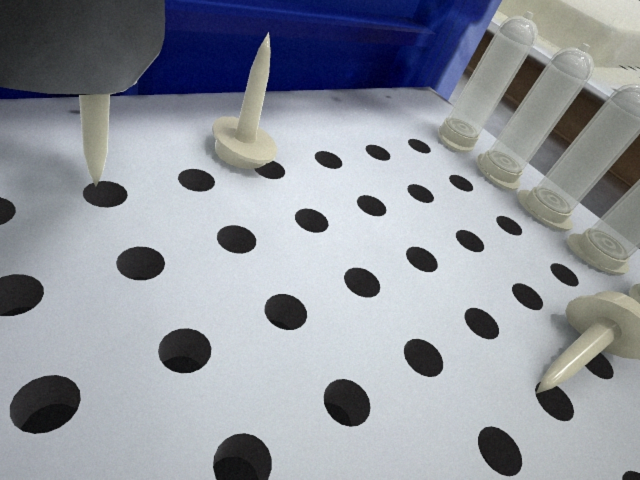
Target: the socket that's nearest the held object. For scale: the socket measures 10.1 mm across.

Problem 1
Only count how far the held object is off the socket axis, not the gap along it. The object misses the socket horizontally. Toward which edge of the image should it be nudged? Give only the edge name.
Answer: right
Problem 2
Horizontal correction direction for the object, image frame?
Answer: right
